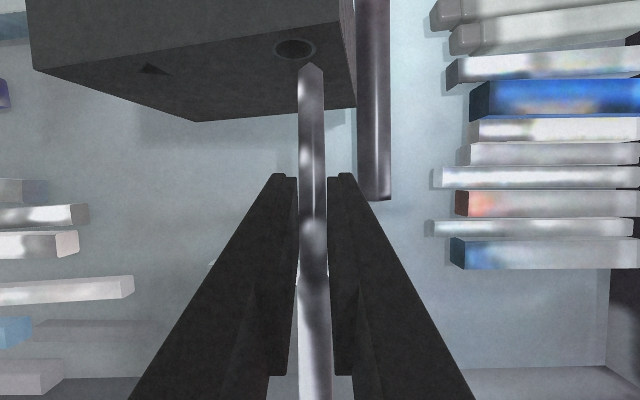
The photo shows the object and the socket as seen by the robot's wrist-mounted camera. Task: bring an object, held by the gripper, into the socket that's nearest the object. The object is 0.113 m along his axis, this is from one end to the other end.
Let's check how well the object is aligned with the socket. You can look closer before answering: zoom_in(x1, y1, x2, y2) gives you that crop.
zoom_in(230, 40, 380, 190)
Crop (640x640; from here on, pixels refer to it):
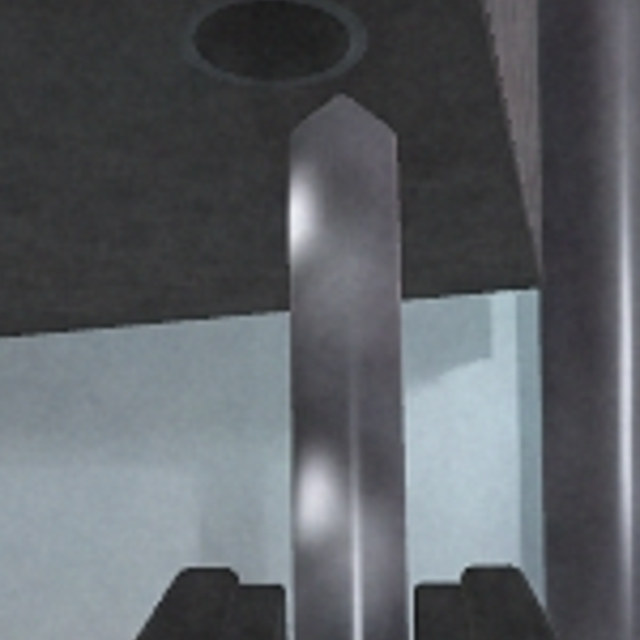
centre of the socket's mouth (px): [272, 42]
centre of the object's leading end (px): [342, 98]
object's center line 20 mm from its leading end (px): [346, 365]
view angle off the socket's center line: 63.4°
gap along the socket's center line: 4 mm
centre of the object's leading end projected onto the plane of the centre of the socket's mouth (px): [340, 45]
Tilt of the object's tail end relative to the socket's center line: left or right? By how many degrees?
1.3° left
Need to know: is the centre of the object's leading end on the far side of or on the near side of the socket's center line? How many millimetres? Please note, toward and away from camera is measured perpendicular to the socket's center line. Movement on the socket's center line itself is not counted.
1 mm to the far side
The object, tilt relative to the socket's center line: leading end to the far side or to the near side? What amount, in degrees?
7.3° to the far side
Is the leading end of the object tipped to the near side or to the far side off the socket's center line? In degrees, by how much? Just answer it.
7.3° to the far side
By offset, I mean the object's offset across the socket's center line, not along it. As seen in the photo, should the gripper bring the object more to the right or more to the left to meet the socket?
It should bring it more to the left.
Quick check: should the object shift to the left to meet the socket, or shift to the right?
It should shift to the left.
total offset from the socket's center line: 5 mm
